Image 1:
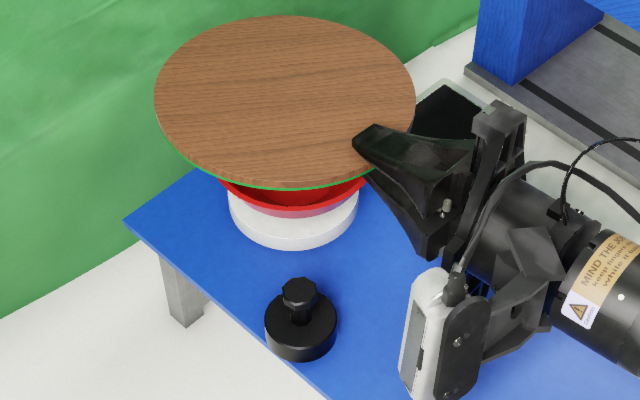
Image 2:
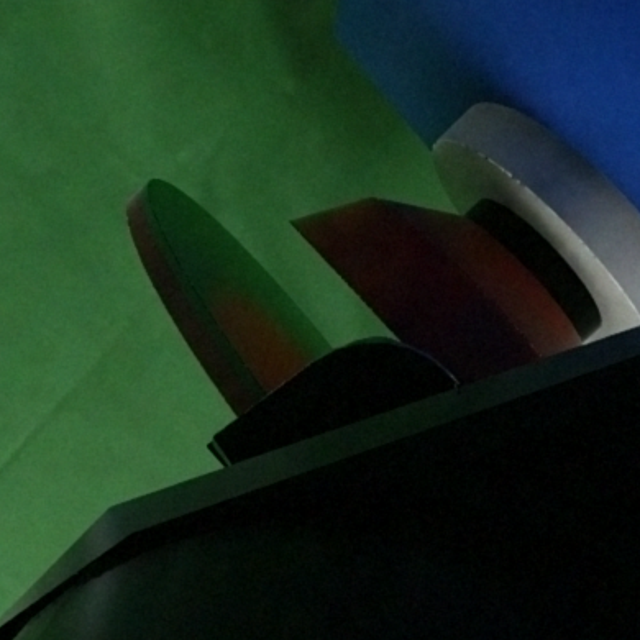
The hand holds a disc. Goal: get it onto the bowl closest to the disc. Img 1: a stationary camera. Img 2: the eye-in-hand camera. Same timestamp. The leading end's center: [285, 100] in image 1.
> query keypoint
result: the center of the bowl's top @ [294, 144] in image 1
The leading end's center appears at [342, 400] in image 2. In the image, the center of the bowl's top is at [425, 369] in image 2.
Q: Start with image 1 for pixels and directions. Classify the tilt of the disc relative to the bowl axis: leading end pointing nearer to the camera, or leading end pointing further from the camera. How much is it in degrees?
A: nearer, 5 degrees
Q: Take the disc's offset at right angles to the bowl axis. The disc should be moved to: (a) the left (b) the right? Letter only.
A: b
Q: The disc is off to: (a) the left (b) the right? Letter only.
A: a
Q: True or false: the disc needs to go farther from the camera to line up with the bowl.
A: False
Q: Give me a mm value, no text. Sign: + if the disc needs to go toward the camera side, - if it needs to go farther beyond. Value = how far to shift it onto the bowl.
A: 14.4
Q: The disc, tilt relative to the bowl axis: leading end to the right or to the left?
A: left
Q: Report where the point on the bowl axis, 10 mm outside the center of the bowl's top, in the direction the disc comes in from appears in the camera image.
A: [293, 133]
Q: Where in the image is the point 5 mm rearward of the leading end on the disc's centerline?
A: [285, 93]
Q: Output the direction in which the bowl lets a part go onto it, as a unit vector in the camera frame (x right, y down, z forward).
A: [0.00, 0.65, 0.76]
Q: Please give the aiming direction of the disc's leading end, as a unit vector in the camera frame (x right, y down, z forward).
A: [-0.04, 0.71, 0.71]
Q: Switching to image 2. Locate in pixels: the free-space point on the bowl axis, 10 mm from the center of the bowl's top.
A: [398, 394]
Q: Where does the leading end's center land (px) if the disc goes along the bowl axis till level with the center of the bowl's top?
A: [402, 344]
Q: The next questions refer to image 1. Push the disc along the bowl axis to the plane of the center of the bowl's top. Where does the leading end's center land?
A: [286, 128]
